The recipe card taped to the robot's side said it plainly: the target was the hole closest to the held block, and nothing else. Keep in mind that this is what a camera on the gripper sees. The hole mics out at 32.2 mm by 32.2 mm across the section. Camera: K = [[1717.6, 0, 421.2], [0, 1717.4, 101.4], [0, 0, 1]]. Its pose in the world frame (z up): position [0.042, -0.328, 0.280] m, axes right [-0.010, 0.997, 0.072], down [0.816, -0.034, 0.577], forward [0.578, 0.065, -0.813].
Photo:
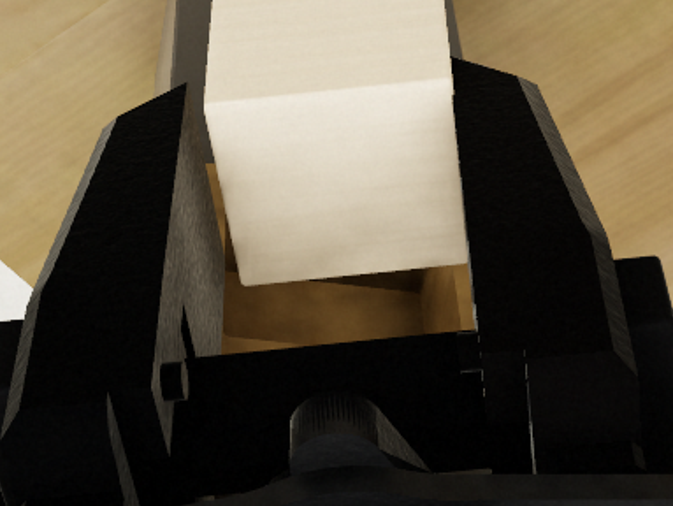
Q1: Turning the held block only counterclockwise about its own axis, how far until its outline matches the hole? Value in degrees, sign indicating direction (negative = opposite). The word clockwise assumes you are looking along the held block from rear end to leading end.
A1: 2
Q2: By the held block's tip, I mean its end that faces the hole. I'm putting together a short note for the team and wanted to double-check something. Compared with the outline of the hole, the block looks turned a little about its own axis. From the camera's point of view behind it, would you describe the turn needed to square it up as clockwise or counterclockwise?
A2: Counterclockwise
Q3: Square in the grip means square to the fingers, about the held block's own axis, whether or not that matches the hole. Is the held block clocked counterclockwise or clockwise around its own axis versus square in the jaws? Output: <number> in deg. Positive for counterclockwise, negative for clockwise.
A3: 0
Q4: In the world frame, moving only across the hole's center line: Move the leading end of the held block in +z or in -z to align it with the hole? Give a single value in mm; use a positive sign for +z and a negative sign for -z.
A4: -8.7
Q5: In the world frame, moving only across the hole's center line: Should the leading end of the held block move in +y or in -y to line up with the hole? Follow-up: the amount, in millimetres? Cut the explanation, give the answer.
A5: +y, 2.1 mm
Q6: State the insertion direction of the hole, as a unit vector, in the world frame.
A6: [0.98, -0.20, 0.00]
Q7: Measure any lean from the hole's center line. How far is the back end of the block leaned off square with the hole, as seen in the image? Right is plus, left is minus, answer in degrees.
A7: -17°
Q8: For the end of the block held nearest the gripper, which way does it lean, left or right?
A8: left
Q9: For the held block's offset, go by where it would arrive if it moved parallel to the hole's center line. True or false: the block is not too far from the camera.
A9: True
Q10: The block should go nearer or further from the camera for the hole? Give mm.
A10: Further, 8.9 mm.
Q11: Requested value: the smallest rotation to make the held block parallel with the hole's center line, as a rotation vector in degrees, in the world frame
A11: [0, -2, -18]
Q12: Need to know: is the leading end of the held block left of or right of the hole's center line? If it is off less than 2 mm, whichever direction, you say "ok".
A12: ok
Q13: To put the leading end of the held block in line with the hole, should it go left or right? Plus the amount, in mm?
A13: Right, 0.5 mm
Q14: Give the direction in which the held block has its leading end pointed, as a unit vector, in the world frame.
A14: [0.99, 0.10, -0.03]
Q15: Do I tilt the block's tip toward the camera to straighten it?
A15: Yes.
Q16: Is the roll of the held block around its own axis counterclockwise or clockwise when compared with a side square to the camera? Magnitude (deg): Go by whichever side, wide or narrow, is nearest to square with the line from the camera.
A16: Clockwise, 4 degrees
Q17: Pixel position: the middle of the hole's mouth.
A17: (341, 267)
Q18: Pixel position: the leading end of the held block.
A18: (353, 202)
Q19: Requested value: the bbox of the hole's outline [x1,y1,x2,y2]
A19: [223, 181, 466, 361]
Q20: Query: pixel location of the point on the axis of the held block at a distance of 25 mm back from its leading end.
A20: (329, 43)
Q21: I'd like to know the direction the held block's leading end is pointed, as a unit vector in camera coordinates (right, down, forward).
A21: [0.09, 0.79, 0.61]
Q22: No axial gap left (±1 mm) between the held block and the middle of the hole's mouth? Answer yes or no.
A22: No
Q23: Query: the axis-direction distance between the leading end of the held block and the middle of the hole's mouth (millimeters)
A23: 18.3 mm
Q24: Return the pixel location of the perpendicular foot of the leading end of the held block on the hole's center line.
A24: (367, 163)
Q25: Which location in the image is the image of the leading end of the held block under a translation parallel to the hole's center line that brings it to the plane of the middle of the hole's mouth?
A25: (327, 308)
